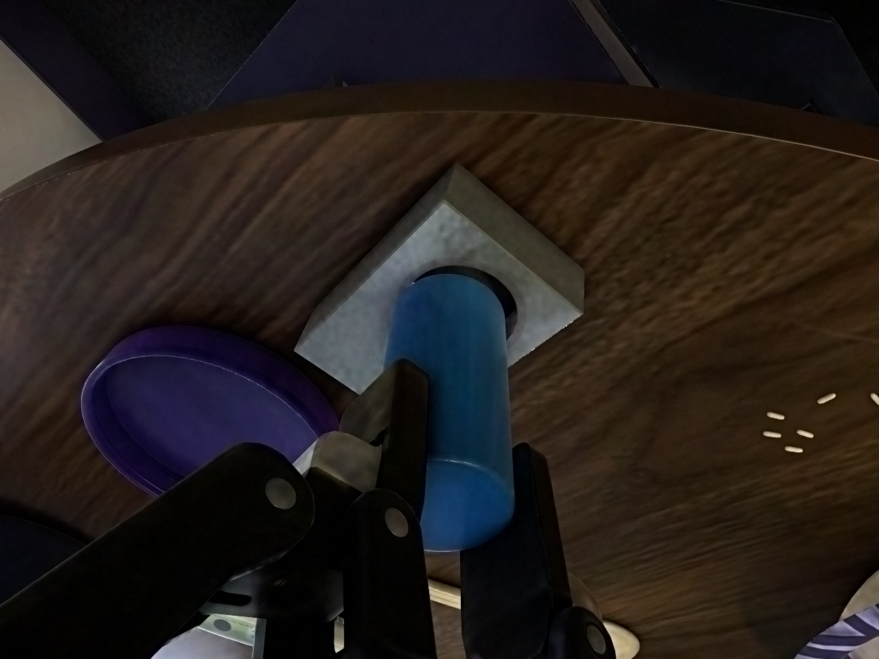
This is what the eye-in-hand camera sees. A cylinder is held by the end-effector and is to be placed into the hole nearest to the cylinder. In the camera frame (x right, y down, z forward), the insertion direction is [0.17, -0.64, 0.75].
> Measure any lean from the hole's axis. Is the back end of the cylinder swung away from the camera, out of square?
No
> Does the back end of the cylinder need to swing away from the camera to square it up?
Yes
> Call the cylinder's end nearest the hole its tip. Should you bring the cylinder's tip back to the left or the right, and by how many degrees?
The right, 7°
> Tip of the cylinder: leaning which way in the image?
Left
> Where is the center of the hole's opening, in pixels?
(460, 312)
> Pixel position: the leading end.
(448, 319)
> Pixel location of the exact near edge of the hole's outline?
(471, 267)
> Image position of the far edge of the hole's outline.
(450, 352)
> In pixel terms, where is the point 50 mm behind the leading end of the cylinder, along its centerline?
(440, 468)
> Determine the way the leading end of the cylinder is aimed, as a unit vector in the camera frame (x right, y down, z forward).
[0.04, -0.61, 0.79]
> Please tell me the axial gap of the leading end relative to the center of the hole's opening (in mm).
3.9 mm
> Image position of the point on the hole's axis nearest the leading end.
(458, 321)
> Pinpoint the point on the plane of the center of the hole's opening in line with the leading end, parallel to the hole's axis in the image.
(450, 310)
